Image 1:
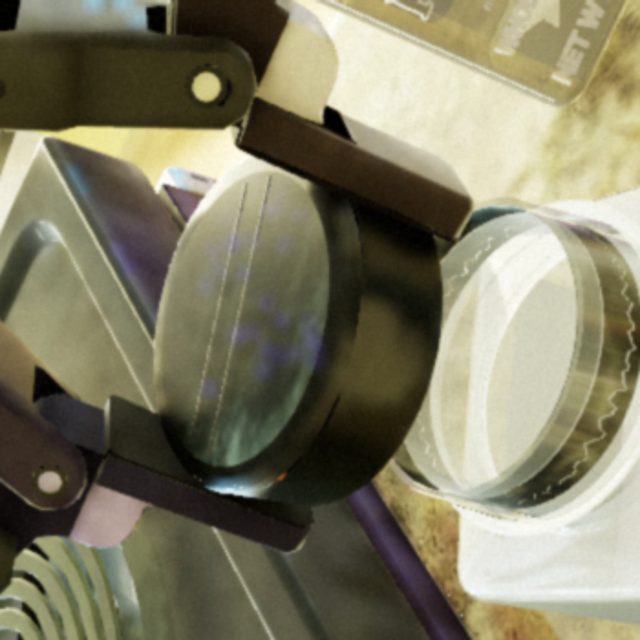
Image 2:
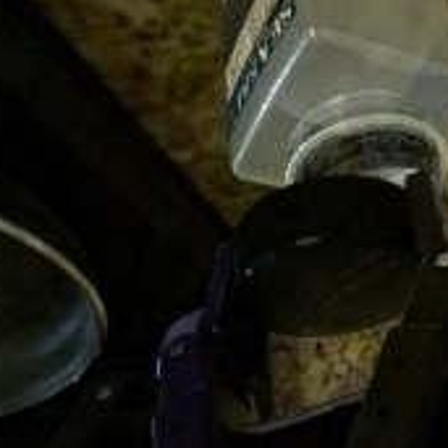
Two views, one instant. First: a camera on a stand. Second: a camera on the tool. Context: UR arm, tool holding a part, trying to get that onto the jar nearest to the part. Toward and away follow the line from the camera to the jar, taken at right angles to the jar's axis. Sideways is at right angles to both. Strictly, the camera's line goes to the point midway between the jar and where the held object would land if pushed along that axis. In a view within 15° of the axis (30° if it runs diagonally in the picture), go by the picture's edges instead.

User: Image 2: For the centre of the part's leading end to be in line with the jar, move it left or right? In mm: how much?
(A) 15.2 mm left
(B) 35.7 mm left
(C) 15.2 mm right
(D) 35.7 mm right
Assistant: C
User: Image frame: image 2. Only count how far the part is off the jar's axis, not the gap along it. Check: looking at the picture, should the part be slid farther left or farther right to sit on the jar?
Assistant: Farther right
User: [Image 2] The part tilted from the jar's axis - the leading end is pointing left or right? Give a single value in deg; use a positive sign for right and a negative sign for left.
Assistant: +2
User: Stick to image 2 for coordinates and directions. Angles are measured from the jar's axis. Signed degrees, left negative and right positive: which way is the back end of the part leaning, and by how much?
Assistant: -2°
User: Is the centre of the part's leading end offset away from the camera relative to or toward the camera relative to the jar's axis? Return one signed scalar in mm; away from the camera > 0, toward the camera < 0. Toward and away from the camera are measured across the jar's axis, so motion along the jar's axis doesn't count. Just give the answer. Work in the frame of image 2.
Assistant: -13.1
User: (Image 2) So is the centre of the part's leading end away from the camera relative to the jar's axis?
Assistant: No
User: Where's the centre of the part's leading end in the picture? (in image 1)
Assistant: (334, 343)
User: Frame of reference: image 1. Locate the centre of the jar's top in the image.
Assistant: (467, 350)
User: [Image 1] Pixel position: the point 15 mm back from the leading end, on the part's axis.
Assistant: (261, 326)
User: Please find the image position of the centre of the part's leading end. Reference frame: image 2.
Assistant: (330, 233)
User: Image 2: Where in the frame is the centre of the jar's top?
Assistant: (377, 214)
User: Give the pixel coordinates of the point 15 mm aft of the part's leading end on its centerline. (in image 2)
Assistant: (337, 280)
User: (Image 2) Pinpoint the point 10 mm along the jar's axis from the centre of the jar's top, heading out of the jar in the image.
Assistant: (384, 240)
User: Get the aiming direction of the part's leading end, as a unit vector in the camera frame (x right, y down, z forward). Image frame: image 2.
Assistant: [-0.15, -0.75, 0.64]
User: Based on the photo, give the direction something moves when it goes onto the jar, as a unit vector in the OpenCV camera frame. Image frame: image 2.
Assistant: [-0.18, -0.74, 0.64]
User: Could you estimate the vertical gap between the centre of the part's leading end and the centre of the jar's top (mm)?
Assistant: 11.7 mm
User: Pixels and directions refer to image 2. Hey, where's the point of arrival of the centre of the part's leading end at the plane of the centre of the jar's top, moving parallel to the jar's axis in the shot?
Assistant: (324, 201)
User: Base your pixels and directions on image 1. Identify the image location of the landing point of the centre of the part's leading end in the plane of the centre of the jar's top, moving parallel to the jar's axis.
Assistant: (386, 357)
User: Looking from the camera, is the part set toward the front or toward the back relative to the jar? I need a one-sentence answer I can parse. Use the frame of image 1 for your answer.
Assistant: It is set toward the back.
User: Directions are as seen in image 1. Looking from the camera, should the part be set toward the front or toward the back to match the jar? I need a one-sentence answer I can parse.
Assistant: It should be set toward the front.
